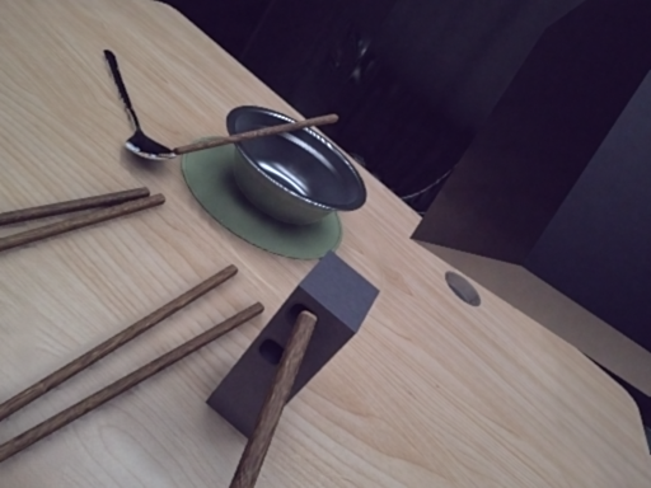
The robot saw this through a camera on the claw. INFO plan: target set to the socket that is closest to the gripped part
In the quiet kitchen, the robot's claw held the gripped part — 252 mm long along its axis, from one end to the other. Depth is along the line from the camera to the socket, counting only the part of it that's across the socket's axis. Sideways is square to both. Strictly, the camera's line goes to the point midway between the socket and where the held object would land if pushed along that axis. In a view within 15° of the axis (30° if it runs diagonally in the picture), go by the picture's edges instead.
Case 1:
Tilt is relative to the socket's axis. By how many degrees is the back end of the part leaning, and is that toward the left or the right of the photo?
12°, toward the right.
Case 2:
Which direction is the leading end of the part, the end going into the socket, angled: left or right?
left
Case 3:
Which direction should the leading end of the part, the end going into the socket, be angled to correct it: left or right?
right
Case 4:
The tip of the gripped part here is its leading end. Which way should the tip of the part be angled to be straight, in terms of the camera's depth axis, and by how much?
Away from the camera, 7°
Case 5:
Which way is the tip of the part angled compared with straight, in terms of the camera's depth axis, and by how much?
Toward the camera, 7°
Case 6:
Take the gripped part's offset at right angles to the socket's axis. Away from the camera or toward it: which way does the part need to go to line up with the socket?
away
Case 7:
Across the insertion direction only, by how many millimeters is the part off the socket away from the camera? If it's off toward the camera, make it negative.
-7 mm
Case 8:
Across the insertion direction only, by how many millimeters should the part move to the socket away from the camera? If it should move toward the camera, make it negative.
+7 mm
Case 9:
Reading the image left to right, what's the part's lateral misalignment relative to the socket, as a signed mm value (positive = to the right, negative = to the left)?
+2 mm
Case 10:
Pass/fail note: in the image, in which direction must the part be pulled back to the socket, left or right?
Left
